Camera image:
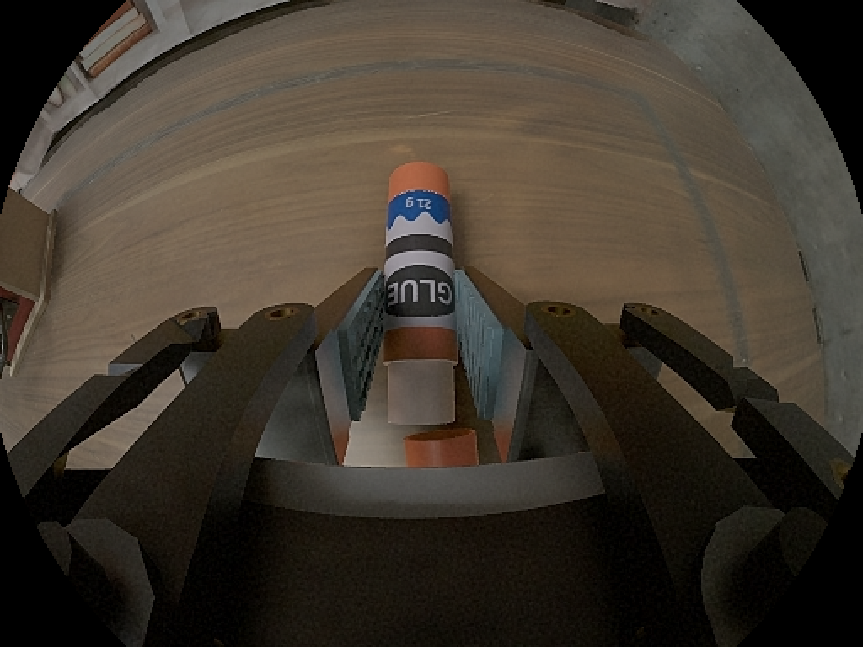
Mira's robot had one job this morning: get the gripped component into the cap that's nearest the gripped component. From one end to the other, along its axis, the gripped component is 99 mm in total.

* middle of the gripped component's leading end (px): (421, 421)
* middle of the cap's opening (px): (439, 434)
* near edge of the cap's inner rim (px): (441, 439)
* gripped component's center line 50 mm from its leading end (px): (419, 282)
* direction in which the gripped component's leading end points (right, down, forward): [0.02, 0.97, -0.23]
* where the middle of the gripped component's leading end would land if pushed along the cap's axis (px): (423, 438)
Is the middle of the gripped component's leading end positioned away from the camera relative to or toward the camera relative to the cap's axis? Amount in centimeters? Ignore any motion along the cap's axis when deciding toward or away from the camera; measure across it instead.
Can't tell exactly from this view: somewhere between 0.90 cm toward and 0.90 cm away. I'd look again from closer, or from another side.
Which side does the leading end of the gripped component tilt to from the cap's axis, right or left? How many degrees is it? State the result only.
left, 5 deg
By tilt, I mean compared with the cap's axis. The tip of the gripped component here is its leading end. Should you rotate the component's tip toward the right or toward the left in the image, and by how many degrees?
Toward the right, 5°
